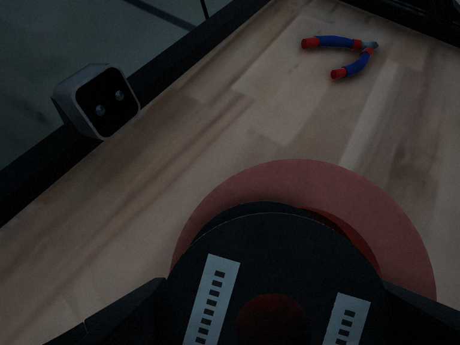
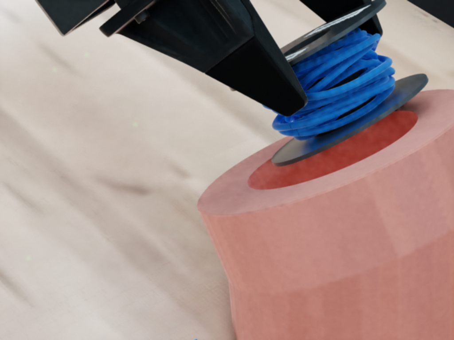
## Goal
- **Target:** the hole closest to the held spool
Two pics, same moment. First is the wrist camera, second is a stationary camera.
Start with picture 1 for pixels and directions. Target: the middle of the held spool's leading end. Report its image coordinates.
(263, 284)
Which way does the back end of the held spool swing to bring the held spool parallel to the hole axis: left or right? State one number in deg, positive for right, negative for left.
-1
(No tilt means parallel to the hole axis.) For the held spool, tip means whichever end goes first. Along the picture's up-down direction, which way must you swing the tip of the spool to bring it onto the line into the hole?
Downward
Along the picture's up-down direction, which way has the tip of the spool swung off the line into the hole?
Upward
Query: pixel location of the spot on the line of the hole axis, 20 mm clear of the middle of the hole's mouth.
(309, 303)
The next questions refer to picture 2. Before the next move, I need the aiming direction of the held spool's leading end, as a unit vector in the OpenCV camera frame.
[0.49, 0.86, 0.14]
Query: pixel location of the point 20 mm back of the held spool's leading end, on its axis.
(326, 78)
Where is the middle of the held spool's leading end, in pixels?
(350, 121)
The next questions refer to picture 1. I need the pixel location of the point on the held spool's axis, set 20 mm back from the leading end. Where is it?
(268, 306)
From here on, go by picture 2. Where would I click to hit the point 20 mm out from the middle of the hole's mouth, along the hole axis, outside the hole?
(313, 103)
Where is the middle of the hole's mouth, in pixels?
(331, 149)
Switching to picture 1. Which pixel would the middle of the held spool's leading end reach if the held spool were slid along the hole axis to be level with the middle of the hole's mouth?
(263, 281)
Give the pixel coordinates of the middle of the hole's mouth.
(299, 289)
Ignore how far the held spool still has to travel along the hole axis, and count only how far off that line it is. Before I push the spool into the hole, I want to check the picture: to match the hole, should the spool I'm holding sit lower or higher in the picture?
lower
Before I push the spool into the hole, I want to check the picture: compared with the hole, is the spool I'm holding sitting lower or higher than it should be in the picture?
higher
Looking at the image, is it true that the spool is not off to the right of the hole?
Yes
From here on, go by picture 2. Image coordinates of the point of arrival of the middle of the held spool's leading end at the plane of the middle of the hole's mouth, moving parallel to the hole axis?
(354, 132)
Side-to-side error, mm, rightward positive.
10.9 mm
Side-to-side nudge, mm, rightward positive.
-10.9 mm
